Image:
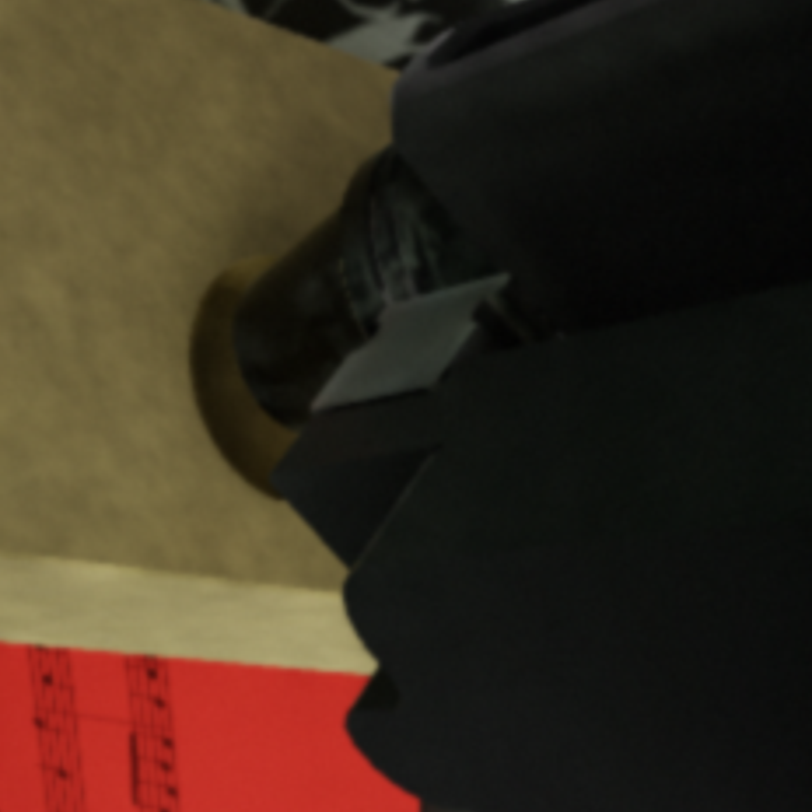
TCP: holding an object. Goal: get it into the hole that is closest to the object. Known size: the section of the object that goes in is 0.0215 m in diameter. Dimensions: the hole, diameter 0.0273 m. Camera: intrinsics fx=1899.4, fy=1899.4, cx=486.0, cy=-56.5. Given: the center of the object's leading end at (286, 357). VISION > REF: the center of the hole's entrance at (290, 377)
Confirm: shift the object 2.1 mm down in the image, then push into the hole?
No. Swing the object's back end 2 deg down in the image and 4 deg closer to the camera, pivoting on its leading end. Then make that move, and slide it straight in.
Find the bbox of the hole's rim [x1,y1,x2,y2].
[189, 255, 383, 504]
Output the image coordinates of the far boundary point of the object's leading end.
(337, 336)
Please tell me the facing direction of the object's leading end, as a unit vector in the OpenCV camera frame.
[-0.73, 0.44, 0.52]
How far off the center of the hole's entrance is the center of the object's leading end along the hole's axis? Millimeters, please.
1.6 mm
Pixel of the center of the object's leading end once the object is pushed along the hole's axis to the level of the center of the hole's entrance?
(277, 361)
